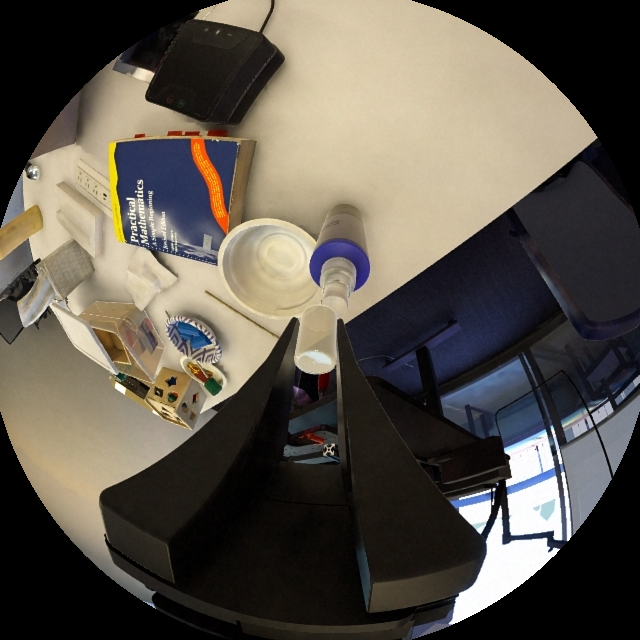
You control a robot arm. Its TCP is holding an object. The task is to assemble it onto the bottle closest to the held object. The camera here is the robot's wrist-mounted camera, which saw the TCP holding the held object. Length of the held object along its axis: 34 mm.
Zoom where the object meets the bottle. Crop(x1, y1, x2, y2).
crop(280, 270, 380, 370)
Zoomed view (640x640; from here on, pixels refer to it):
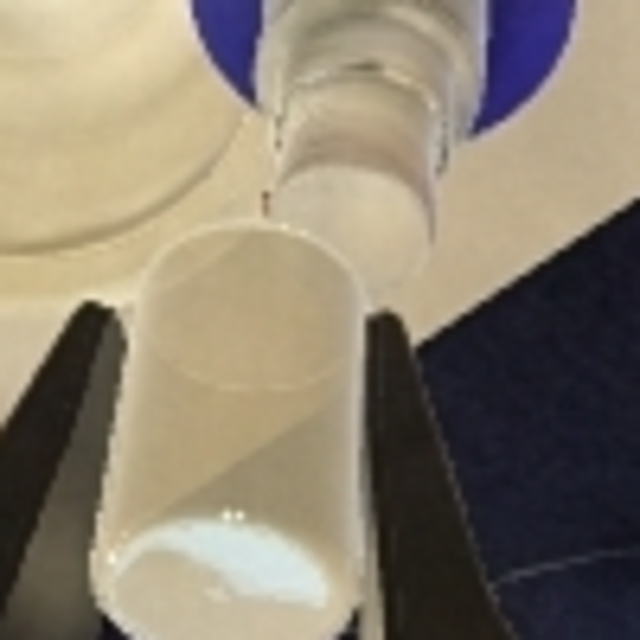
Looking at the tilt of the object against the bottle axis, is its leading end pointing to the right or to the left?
Left
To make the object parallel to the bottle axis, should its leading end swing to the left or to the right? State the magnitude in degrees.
3.5° right
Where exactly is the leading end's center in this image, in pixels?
(252, 310)
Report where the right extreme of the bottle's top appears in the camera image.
(432, 251)
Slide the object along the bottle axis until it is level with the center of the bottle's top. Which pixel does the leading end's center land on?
(267, 229)
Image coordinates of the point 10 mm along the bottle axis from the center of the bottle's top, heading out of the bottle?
(339, 302)
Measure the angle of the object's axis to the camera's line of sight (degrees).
42.7
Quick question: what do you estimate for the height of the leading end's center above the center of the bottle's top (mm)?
12.6
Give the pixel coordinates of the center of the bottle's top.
(347, 237)
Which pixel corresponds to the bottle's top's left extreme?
(262, 224)
